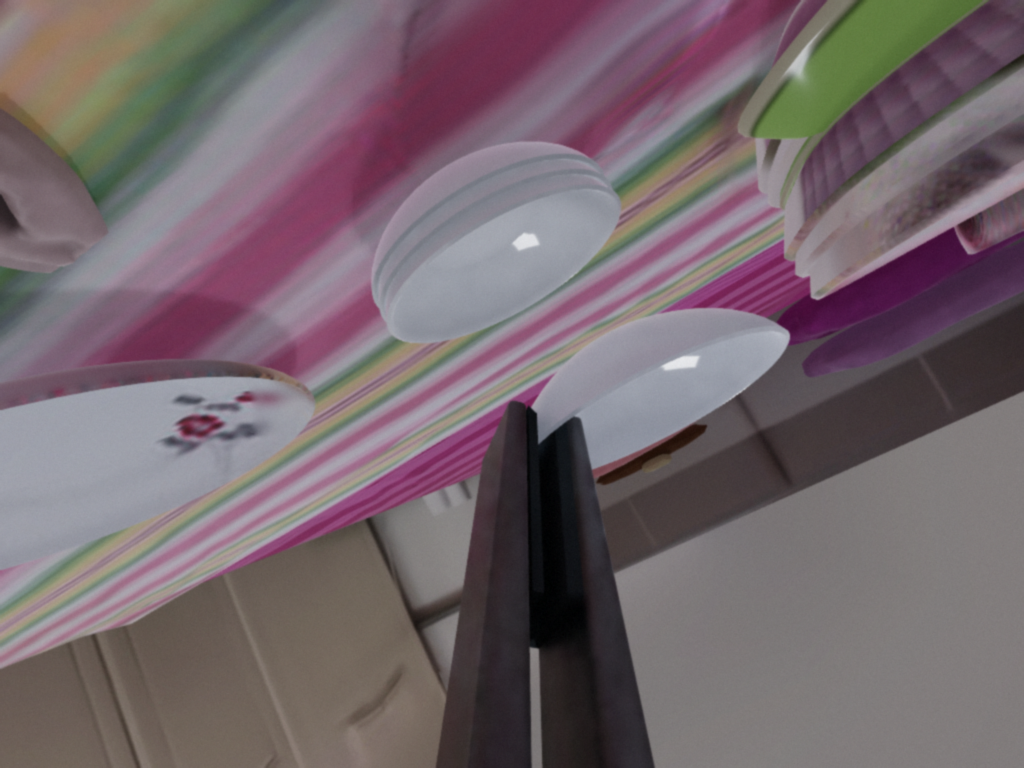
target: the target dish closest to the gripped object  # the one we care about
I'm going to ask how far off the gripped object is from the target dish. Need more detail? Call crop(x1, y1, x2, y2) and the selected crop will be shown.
crop(330, 40, 890, 600)
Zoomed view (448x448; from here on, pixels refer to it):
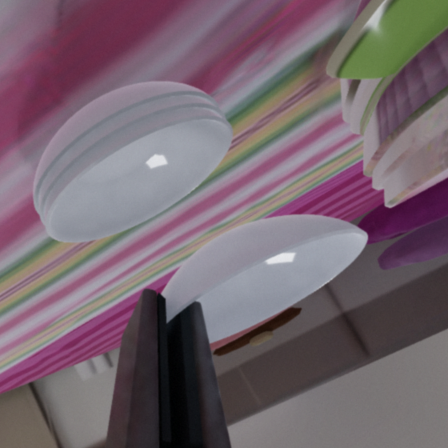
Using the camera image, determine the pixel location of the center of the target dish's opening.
[141, 189]
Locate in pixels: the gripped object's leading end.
[229, 254]
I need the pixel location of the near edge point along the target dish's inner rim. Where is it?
[113, 153]
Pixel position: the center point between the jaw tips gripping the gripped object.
[160, 321]
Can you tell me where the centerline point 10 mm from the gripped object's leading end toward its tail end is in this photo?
[242, 278]
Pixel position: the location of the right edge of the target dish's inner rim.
[228, 136]
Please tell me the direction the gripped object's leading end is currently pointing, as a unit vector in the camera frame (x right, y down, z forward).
[-0.39, -0.84, 0.38]
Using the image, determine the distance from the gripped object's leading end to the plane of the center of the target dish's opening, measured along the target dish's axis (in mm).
38.2 mm
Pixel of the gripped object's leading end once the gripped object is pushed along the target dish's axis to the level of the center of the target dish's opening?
[177, 166]
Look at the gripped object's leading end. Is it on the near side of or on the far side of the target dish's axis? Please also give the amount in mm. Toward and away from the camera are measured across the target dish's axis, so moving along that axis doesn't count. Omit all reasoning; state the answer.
near side, 1.5 mm
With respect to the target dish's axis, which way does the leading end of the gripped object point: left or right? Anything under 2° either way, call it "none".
none
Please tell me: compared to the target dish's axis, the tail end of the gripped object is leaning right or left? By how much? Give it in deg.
left, 1°
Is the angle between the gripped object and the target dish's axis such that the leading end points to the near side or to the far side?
far side
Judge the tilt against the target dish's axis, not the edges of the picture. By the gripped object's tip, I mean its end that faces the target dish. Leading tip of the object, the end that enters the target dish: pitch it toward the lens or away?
Toward the lens
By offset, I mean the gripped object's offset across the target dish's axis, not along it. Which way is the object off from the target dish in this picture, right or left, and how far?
Right, 16.0 mm
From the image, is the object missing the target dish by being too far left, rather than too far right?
No
